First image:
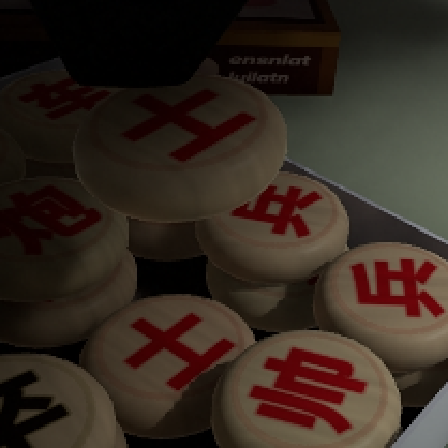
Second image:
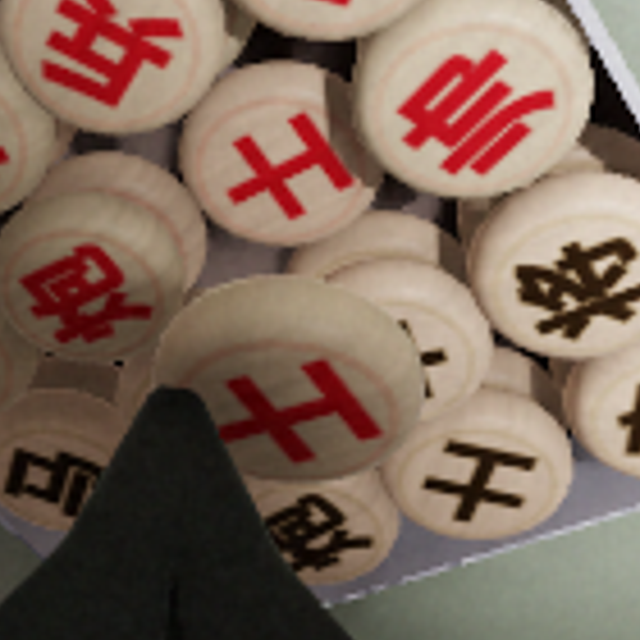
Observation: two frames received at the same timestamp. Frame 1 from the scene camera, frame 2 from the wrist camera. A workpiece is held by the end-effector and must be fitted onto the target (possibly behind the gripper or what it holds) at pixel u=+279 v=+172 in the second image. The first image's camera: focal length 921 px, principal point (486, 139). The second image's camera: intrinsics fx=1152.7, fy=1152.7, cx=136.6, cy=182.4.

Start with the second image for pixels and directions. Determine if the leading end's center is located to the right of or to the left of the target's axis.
right
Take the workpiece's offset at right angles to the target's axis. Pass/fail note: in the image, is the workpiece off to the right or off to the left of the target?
Off to the right
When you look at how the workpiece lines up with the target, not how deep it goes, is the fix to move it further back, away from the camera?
Yes
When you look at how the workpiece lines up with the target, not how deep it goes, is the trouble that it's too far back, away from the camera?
No
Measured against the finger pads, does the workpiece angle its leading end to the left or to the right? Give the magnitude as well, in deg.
4 degrees right
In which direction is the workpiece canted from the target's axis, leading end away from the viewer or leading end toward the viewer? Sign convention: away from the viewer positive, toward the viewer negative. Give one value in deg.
-8
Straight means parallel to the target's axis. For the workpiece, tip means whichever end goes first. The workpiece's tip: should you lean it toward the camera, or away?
away
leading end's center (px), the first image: (186, 167)
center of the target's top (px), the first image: (172, 343)
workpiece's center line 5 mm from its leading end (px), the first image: (182, 137)
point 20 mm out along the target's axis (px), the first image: (174, 244)
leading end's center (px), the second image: (288, 353)
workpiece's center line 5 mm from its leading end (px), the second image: (285, 391)
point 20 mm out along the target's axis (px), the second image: (271, 267)
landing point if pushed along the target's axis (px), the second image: (299, 168)
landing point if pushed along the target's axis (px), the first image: (180, 354)
